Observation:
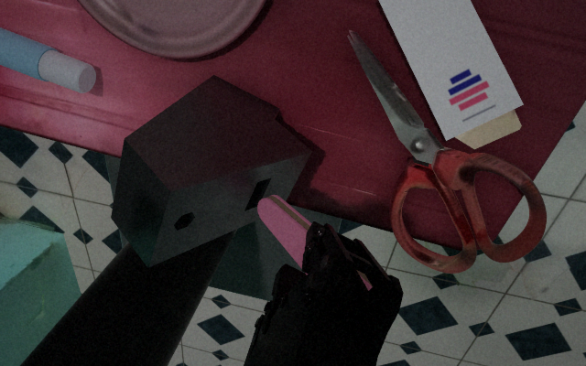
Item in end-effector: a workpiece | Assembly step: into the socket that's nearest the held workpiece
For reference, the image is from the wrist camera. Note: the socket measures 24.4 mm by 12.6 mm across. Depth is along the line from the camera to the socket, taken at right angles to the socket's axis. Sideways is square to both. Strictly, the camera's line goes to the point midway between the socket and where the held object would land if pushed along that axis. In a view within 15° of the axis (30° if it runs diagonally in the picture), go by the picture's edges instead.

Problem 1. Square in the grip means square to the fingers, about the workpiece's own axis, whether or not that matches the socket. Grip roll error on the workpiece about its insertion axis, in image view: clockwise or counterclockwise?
counterclockwise
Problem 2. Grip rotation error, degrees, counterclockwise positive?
+17°
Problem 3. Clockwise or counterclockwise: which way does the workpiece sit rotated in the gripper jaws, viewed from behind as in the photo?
Counterclockwise
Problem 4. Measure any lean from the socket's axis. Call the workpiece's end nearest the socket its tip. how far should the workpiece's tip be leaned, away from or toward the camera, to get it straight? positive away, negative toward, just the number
-4°
